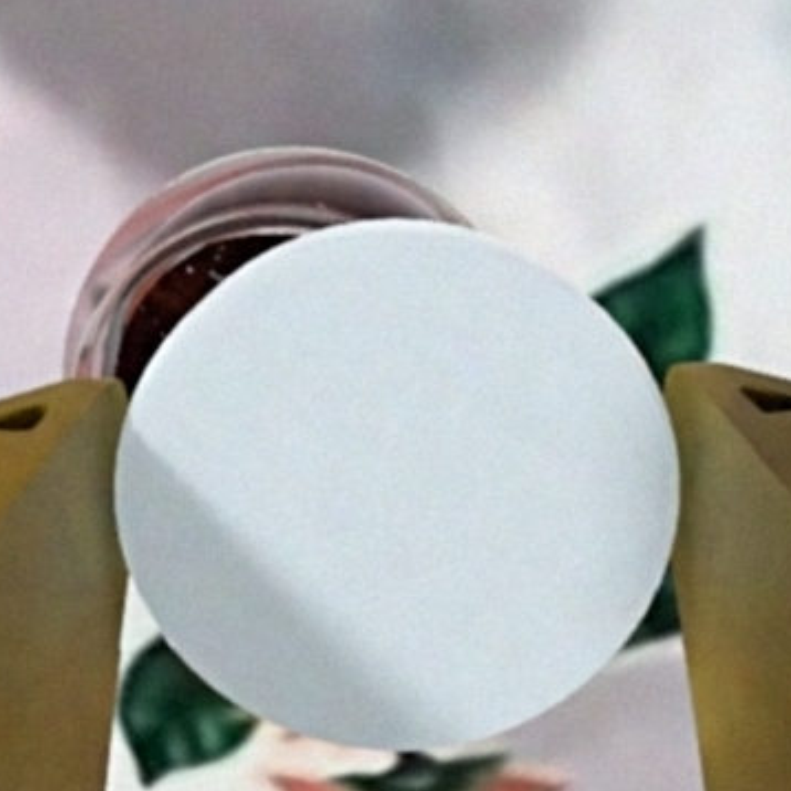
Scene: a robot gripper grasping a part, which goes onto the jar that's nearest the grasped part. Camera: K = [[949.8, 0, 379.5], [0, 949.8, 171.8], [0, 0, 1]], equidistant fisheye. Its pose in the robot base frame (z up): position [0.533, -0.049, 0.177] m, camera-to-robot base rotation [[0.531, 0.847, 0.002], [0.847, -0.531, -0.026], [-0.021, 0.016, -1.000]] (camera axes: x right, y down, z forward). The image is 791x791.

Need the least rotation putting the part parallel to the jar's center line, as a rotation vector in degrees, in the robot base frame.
[1, 0, 0]

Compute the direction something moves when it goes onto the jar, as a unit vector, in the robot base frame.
[0.00, 0.00, -1.00]

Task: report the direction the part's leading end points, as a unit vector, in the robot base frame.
[0.00, -0.01, -1.00]

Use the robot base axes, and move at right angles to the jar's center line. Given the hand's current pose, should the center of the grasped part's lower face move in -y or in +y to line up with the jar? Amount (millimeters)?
10.8 mm -y
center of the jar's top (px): (274, 432)
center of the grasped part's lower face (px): (397, 483)
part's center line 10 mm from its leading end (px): (397, 516)
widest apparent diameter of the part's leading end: 517 px
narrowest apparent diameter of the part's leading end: 482 px
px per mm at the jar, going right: 8.5
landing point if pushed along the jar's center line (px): (397, 455)
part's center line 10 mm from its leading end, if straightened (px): (396, 517)
